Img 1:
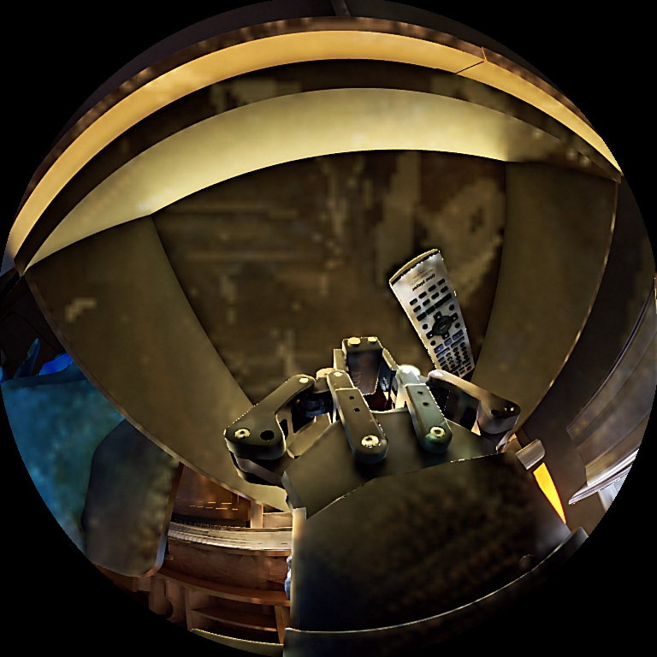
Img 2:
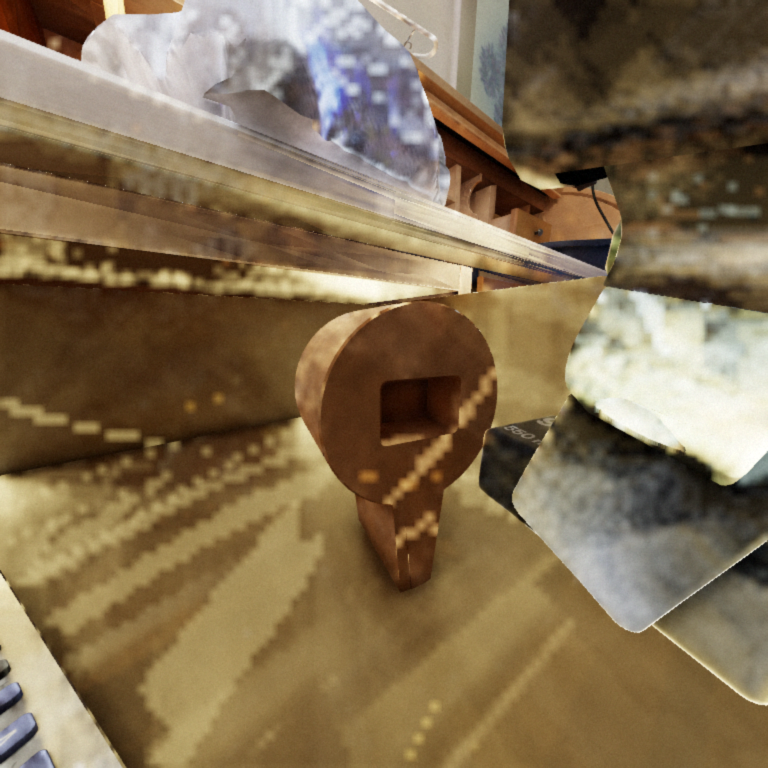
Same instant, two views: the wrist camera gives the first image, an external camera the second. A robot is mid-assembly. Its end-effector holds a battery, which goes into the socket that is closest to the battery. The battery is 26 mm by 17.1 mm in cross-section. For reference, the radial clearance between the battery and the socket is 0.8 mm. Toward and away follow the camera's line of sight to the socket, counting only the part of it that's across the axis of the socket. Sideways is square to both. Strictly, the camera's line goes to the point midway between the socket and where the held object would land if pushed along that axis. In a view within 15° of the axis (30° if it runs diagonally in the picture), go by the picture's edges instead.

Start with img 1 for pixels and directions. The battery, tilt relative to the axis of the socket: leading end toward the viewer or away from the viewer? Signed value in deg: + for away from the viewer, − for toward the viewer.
-4
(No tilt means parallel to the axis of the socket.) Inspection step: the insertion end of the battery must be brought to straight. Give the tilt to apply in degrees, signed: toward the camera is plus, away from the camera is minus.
-4°
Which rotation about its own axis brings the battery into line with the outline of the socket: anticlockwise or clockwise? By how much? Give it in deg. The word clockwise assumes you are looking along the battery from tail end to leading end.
Clockwise, 1 degree
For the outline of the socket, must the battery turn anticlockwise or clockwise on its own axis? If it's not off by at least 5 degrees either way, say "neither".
neither
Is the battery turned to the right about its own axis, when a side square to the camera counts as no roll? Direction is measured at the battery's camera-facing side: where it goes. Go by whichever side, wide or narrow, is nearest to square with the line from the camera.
Yes
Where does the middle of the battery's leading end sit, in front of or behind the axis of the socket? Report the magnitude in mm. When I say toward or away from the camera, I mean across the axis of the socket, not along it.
Behind, 0.5 mm
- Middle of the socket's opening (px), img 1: (376, 407)
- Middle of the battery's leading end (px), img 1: (357, 388)
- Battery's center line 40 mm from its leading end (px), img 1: (362, 349)
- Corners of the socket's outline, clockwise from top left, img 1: (358, 400), (387, 396), (394, 413), (363, 418)
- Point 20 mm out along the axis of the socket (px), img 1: (380, 392)
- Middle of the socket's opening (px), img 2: (422, 409)
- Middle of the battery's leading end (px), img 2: (514, 448)
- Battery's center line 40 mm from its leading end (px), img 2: (758, 578)
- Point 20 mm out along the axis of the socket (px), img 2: (471, 431)
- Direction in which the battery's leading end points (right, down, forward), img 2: [-0.42, -0.24, 0.87]
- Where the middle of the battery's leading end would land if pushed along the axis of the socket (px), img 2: (466, 426)
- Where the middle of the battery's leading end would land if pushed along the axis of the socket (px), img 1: (355, 402)
